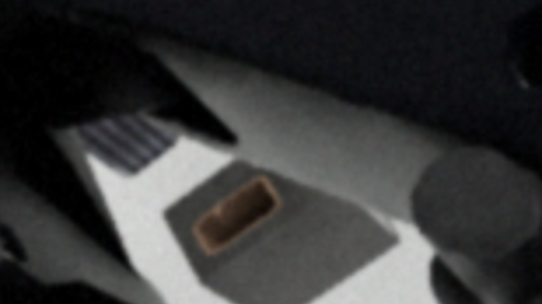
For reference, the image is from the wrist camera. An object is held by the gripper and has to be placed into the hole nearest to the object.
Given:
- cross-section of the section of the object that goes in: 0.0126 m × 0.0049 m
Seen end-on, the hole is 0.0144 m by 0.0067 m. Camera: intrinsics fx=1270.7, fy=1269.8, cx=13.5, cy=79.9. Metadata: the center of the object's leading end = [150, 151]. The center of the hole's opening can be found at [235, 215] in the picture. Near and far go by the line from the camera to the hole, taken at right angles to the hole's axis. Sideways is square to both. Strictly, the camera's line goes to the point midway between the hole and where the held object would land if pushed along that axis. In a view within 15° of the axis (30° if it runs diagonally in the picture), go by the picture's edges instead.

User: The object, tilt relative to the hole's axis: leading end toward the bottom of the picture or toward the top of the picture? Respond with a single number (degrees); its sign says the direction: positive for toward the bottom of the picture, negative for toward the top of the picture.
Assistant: +1
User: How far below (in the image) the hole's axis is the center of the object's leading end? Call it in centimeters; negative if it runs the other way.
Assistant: -0.02
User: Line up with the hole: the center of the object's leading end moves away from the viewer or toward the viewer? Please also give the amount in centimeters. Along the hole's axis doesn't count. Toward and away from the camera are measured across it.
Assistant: 0.60 cm toward
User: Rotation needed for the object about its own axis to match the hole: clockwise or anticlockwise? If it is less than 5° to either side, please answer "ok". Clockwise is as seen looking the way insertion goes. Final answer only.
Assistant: ok
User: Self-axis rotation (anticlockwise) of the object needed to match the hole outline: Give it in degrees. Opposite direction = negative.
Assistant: -1
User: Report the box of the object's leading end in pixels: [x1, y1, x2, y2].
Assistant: [118, 123, 182, 179]
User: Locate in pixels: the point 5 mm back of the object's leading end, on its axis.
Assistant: [136, 139]
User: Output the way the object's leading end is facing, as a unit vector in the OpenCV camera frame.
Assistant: [0.53, 0.40, 0.75]
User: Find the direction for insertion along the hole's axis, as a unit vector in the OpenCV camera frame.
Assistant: [0.54, 0.38, 0.75]
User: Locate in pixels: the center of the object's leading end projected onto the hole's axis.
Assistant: [174, 170]
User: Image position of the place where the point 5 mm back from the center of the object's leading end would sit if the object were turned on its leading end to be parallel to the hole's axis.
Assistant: [135, 140]
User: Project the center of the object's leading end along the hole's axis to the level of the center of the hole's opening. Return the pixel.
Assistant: [212, 196]
